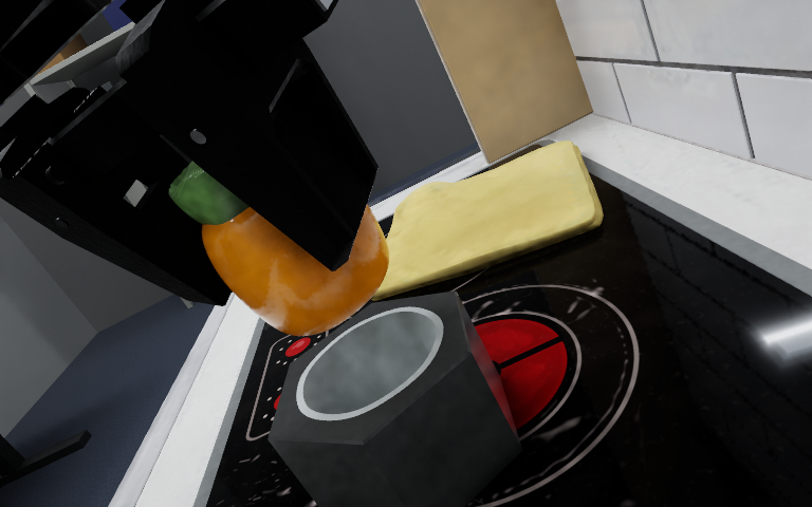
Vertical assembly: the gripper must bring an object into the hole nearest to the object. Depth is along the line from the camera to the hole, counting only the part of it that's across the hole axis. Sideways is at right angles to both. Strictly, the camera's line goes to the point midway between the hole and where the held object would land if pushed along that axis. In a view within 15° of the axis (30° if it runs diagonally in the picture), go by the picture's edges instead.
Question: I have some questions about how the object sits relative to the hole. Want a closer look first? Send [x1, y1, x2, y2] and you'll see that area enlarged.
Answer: [220, 177, 550, 507]
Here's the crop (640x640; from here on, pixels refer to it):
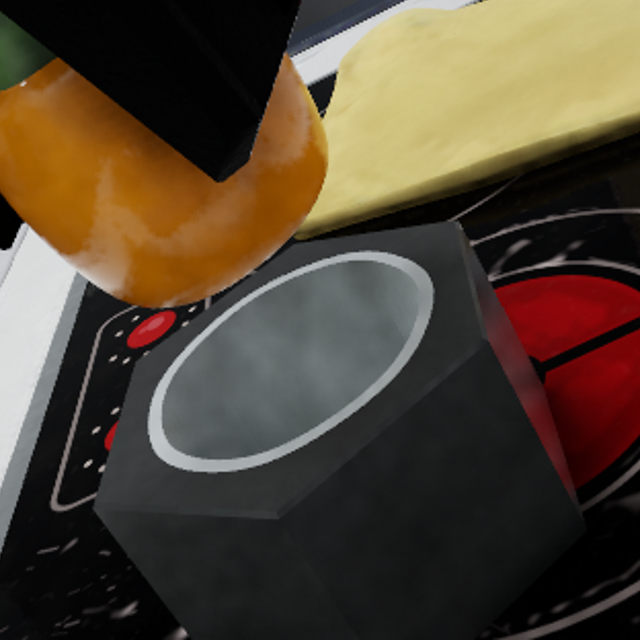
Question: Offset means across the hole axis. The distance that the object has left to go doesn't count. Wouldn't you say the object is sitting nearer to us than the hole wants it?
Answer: No
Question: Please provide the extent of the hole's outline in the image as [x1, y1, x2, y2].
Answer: [161, 259, 419, 459]
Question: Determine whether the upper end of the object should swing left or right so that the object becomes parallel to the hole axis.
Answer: Right
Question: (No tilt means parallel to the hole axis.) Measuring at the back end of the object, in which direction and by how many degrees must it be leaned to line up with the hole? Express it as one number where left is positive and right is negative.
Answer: -5°
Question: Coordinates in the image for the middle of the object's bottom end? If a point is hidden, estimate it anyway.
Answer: (232, 233)
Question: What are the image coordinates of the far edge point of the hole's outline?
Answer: (255, 297)
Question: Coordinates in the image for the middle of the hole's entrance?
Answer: (287, 351)
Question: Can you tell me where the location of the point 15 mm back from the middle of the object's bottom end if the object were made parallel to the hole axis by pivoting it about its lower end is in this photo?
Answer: (175, 139)
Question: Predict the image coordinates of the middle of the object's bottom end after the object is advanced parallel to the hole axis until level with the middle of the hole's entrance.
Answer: (295, 336)
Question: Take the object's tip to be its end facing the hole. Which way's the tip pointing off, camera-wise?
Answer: Away from the camera.
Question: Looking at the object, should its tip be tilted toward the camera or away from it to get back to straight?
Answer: toward
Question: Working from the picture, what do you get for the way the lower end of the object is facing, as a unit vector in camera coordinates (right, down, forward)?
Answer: [0.50, 0.76, 0.41]
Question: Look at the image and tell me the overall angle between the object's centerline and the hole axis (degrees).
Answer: 6°
